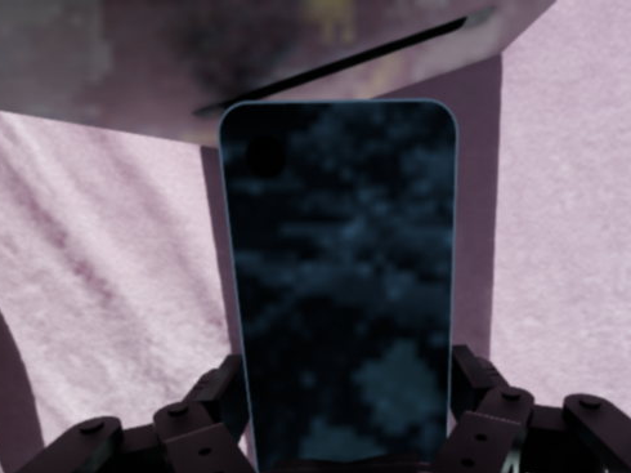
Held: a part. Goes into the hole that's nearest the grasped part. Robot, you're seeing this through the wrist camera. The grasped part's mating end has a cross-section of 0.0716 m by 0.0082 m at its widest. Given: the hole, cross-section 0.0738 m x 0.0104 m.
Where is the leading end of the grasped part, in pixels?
(337, 101)

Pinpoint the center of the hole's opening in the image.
(339, 65)

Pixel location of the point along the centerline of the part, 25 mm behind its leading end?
(341, 188)

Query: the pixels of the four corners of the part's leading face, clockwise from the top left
(228, 100), (442, 96), (437, 101), (236, 105)

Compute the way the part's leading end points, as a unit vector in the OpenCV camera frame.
[-0.03, -0.96, -0.28]

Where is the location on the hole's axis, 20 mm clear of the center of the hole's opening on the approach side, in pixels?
(361, 137)

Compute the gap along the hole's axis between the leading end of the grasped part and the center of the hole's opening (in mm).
8

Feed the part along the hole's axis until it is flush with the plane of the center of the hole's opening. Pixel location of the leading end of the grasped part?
(328, 71)

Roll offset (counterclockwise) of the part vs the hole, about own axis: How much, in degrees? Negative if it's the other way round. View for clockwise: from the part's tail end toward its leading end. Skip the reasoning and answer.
-3

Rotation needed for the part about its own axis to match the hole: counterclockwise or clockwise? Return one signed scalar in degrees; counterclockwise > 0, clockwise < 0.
3

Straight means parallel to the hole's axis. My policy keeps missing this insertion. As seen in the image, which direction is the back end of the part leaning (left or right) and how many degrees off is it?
Left, 16 degrees

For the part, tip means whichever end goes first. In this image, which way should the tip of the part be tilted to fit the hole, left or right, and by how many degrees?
Left, 16 degrees

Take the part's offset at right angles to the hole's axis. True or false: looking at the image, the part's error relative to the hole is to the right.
False

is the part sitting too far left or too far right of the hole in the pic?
too far left

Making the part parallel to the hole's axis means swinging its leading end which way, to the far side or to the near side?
Near side

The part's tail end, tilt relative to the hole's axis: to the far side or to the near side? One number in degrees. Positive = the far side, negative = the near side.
-2
